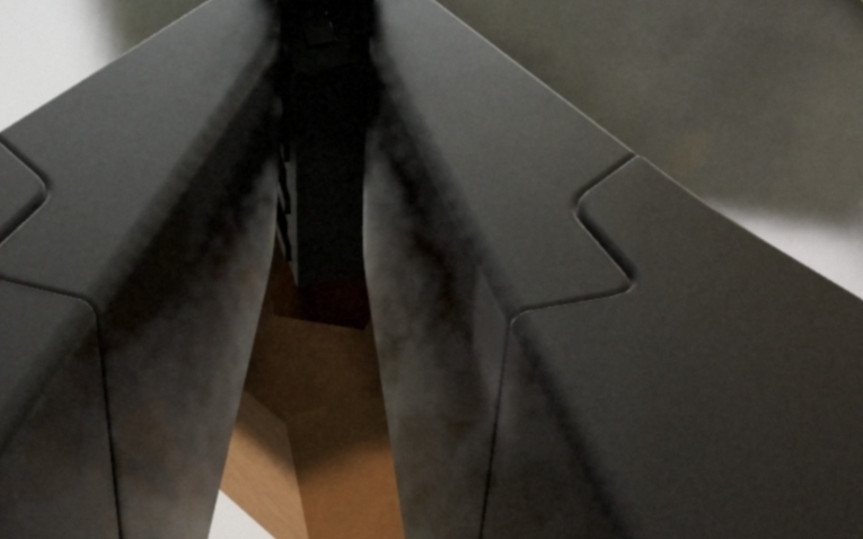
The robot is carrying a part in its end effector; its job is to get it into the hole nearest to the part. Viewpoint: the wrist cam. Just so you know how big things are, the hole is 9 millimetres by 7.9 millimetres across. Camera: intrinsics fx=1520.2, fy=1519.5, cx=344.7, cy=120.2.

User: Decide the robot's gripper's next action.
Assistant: Tilt the part's back end 5° left and 6° away from the camera, pivoting on its leading end. Turn it 30° clockwise, as seen from its back end. Shift the part 2.3 mm toward the camera. Then guide it straight in.

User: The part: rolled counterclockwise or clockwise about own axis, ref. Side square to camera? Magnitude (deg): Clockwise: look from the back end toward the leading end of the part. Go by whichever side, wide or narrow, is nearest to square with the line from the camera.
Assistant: 17° counterclockwise

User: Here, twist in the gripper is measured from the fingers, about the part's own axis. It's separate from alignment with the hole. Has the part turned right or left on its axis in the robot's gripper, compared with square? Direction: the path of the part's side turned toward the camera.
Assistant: Right

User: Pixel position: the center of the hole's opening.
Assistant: (327, 284)

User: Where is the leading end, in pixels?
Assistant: (327, 247)

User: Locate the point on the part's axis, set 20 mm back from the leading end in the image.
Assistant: (331, 99)

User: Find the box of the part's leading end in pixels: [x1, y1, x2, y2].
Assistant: [276, 206, 379, 291]

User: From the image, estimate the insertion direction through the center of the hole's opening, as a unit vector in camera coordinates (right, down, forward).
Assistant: [0.08, 0.68, 0.73]

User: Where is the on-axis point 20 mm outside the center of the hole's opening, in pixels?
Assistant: (304, 121)

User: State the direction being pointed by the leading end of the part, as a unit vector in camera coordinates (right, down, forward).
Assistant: [-0.02, 0.61, 0.79]

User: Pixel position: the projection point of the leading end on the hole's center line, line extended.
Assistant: (325, 270)

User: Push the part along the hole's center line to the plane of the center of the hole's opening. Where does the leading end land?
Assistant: (329, 261)
